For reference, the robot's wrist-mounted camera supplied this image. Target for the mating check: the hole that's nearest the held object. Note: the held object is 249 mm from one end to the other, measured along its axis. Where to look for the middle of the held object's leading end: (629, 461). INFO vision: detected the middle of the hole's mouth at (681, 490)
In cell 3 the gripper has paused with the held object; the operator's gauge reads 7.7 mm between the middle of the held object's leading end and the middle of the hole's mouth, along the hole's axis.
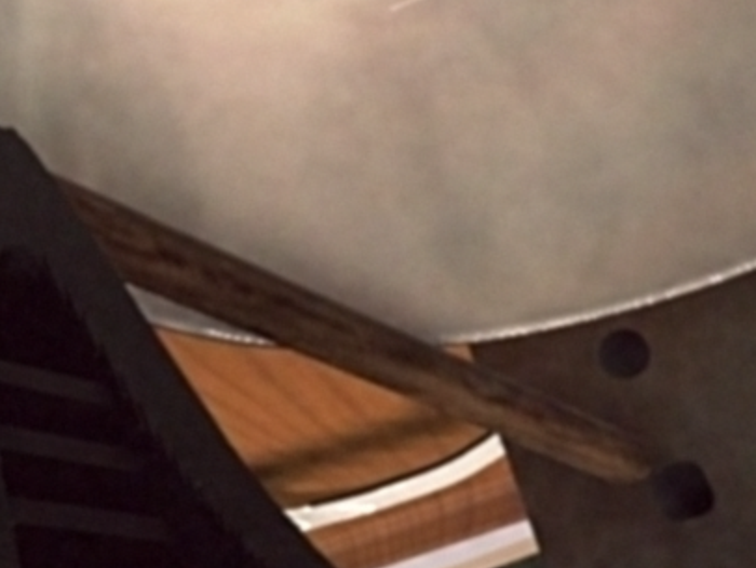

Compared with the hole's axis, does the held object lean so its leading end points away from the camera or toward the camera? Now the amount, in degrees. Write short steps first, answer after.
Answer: Leading end at (629, 461)
50 mm back along its center line: (442, 380)
If it were straight, that would be at (466, 369)
The difference has a component of 16.4 px away from the camera
At about 8.07 px/mm, that's 16.4 / 8.07 = 2.0 mm
Its tail end leans asin(2.0 / 50) = 2° that way, so its leading end points toward the camera
Final answer: Toward, 2 degrees

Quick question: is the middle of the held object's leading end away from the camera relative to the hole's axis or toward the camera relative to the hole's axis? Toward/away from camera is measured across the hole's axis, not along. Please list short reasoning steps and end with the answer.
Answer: Leading end at (629, 461), hole at (681, 490)
Gap along the axis ≈ 7.7 mm
Pushed straight in, it lands at (650, 472)
Its miss has a component of 36.7 px away from the camera
Scale that way ≈ 7.57 px/mm
Offset = 36.7 / 7.57 = 4.8 mm
Final answer: Away

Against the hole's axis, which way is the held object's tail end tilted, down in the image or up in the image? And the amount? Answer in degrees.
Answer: Down, 3 degrees
